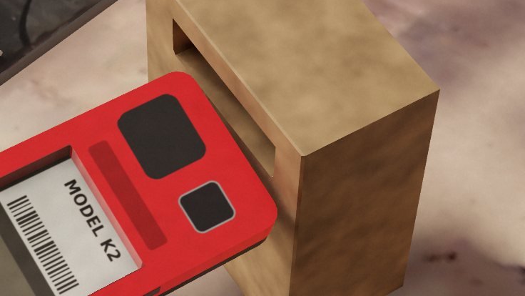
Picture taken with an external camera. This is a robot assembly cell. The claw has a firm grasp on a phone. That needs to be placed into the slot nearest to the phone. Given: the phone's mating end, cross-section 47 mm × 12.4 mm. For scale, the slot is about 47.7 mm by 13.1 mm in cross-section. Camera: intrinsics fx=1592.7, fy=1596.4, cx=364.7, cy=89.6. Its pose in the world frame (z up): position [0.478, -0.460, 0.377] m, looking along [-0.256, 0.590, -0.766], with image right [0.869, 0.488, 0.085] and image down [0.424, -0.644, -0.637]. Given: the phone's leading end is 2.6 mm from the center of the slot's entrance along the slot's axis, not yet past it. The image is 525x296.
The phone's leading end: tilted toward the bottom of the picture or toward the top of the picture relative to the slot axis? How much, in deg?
Up, 1°
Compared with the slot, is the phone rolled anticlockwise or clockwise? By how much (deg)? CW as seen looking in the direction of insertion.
Clockwise, 14°
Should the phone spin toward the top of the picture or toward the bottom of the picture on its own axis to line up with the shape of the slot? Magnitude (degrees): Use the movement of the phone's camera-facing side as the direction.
Up, 14°
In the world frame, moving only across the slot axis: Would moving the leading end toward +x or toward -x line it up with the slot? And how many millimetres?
-x, 7.9 mm
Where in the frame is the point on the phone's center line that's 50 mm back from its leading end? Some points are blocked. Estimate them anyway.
x=50, y=242
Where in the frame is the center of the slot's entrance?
x=222, y=97
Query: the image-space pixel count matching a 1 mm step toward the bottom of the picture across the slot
4.1
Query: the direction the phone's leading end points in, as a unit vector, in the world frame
[0.43, 0.90, 0.01]
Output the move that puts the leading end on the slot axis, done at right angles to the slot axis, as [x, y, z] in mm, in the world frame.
[-7.9, 3.8, 10.3]
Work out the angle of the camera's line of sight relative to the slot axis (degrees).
70°
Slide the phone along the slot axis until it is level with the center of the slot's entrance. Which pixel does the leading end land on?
x=239, y=147
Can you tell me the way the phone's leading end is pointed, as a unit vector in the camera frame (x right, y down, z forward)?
[0.81, -0.41, 0.41]
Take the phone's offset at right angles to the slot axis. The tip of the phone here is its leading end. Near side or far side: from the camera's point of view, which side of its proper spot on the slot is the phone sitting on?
Far side
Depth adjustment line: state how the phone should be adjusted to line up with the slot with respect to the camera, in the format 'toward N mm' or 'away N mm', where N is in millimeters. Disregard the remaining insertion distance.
toward 3.7 mm
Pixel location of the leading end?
x=231, y=151
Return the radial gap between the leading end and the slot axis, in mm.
13.5 mm
